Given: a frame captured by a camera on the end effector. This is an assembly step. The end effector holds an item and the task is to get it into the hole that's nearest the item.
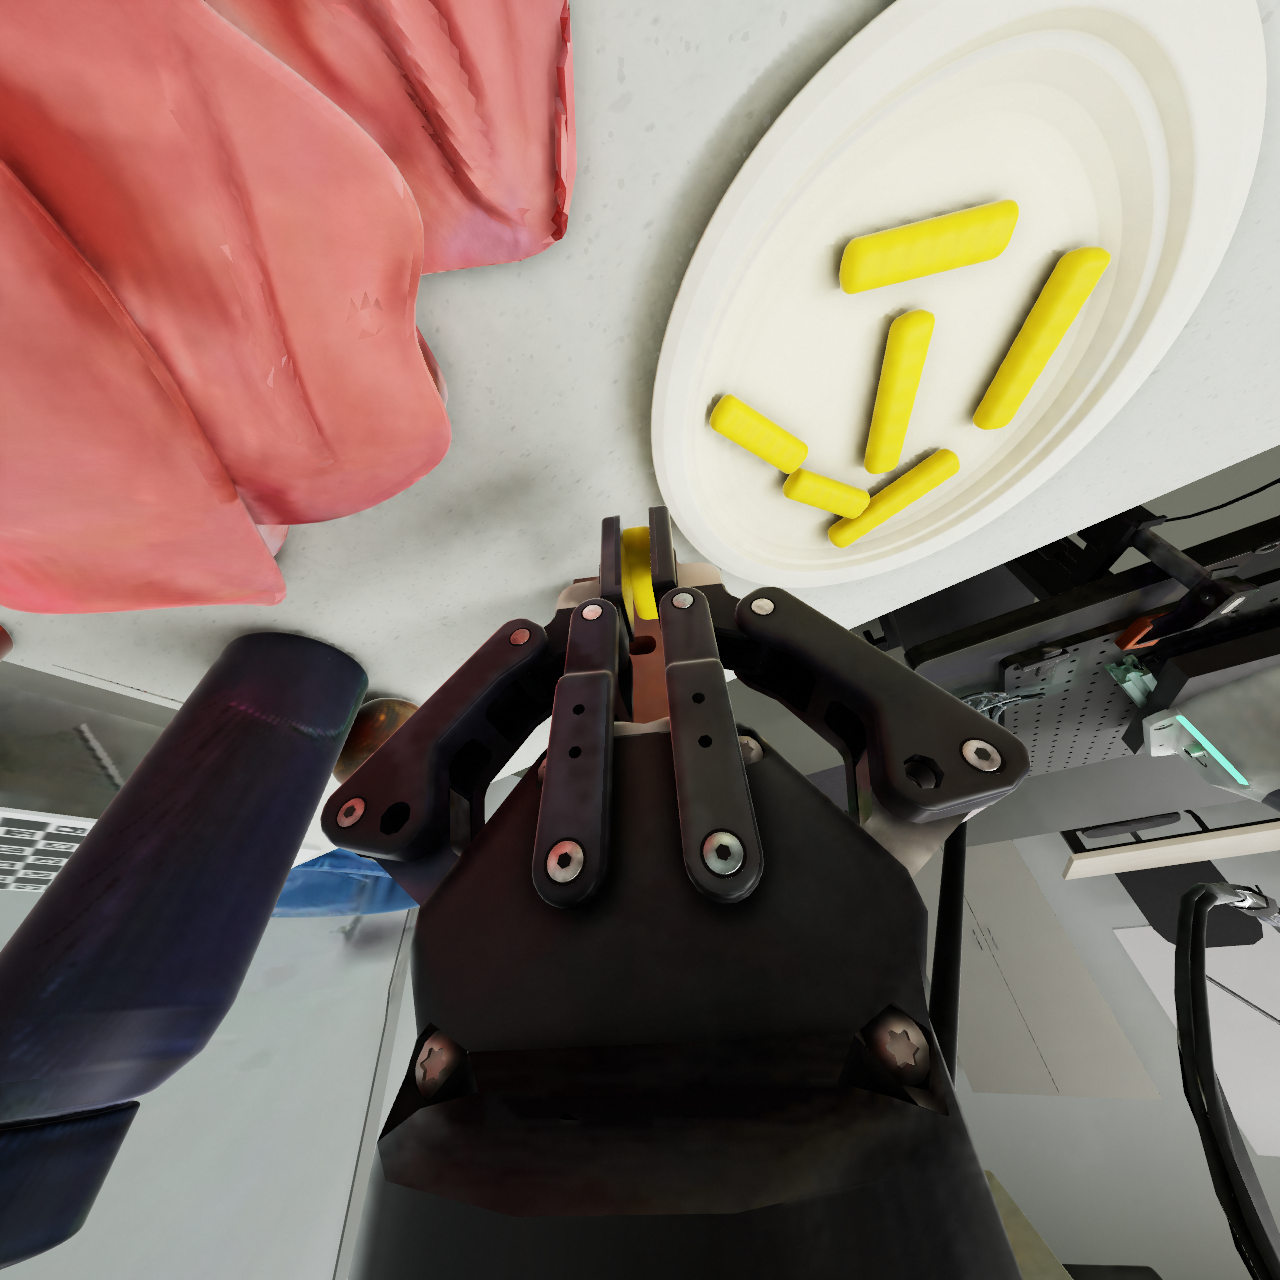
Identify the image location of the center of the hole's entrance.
(641, 645)
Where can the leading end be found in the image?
(652, 612)
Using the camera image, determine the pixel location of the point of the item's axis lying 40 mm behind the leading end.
(638, 545)
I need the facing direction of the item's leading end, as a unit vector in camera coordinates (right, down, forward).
[0.14, 0.50, 0.86]
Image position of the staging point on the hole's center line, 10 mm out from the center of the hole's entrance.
(637, 630)
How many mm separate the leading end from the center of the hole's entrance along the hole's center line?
17.4 mm
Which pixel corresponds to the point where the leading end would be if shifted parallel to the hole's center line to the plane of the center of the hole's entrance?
(657, 638)
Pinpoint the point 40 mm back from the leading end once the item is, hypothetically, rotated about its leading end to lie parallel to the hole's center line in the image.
(638, 533)
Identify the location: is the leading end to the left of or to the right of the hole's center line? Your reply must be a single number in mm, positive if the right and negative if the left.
7.7
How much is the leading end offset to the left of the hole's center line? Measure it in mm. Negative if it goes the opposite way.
-7.7
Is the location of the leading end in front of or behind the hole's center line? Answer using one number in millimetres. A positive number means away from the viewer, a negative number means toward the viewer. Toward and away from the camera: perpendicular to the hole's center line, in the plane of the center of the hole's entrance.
1.7
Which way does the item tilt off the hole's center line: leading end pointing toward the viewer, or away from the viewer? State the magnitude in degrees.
Away, 9°
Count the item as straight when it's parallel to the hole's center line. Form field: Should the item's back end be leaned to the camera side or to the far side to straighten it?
The back end should be leaned 9° to the far side.
